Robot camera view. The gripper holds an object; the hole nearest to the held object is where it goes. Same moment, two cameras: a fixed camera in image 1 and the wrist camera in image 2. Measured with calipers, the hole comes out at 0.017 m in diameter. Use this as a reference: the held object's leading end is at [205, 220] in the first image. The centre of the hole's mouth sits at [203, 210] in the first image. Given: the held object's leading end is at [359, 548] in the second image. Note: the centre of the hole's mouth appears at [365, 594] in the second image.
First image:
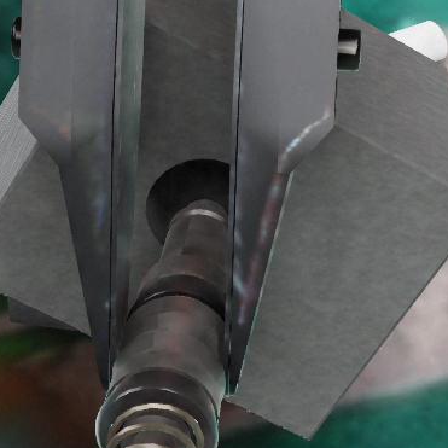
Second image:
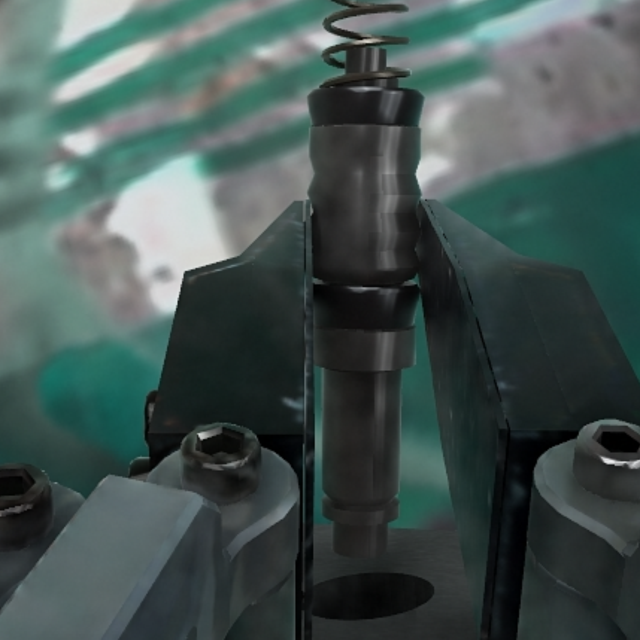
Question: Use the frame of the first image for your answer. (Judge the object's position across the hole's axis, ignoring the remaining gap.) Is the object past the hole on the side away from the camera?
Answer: No

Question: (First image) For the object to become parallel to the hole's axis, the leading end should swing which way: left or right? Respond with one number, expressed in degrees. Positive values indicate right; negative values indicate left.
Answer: -6

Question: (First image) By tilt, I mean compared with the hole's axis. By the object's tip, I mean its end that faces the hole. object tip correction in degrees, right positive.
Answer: -6

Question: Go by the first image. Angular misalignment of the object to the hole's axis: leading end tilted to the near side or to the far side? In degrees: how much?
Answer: far side, 3°

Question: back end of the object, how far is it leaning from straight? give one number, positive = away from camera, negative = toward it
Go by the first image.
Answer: -3°

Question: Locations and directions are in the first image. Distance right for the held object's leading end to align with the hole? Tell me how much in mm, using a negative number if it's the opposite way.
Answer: -0.2
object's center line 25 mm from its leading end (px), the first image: [185, 305]
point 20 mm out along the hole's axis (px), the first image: [204, 280]
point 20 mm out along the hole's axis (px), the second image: [349, 434]
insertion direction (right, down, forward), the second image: [0.10, 0.99, -0.02]
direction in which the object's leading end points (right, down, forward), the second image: [-0.01, 1.00, 0.03]
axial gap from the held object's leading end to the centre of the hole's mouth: 6.2 mm
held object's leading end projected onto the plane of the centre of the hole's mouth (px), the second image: [365, 599]
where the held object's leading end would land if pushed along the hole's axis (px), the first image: [204, 199]

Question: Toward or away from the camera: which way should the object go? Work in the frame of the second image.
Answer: Away from the camera

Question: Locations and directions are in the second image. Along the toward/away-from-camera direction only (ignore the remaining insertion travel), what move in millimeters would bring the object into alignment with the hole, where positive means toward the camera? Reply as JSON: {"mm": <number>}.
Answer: {"mm": -1.7}
